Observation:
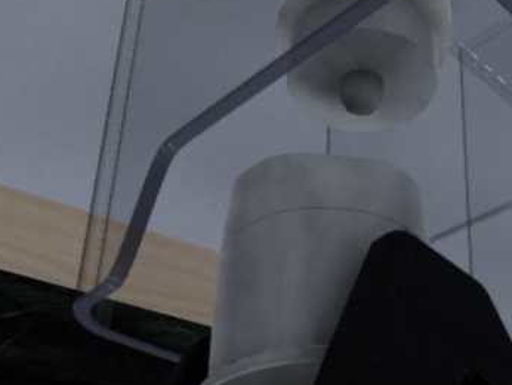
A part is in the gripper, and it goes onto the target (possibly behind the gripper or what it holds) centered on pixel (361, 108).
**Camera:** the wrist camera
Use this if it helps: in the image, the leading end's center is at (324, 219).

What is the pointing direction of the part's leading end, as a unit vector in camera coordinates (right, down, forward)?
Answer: [-0.02, -0.86, 0.51]

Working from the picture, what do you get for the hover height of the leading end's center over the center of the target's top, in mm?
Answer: 16.1 mm

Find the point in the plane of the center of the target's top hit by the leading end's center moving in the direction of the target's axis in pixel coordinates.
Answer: (328, 110)

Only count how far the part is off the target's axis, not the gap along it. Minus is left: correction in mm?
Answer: 4.1 mm

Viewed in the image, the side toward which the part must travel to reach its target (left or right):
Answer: Right

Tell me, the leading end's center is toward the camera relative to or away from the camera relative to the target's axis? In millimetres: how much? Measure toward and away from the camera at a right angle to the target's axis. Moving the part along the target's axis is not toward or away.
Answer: away, 0.4 mm

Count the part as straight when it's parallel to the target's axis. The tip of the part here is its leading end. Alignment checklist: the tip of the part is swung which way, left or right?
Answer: left

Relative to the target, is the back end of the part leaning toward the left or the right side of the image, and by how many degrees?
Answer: Toward the right side, 2 degrees

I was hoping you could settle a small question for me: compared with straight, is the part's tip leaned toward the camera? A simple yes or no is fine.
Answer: No

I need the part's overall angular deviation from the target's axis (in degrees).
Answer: 6 degrees
